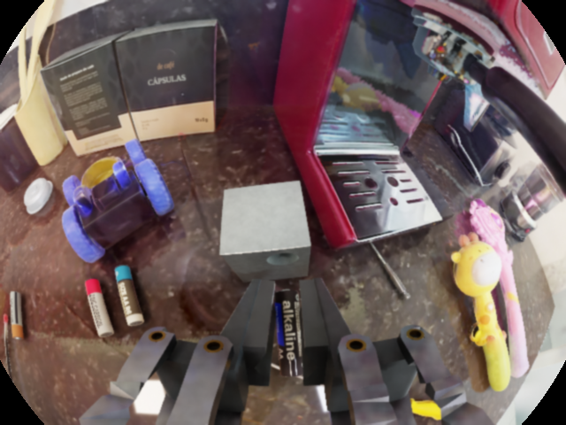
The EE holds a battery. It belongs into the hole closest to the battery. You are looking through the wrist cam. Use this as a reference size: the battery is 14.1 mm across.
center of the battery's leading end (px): [285, 289]
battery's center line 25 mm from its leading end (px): [289, 332]
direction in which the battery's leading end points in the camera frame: [-0.08, -0.87, 0.49]
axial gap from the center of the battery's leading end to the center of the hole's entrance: 19.6 mm
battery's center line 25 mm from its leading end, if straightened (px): [290, 332]
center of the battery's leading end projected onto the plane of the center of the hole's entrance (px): [282, 259]
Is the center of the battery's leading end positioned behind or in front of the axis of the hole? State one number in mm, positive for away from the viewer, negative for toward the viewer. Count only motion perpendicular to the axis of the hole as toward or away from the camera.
-0.4
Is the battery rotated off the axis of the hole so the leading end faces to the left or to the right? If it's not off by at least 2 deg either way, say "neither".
neither
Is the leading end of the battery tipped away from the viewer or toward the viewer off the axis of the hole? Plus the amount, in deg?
4 deg toward
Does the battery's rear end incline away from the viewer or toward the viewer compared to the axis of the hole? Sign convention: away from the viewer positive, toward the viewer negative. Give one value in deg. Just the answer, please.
4
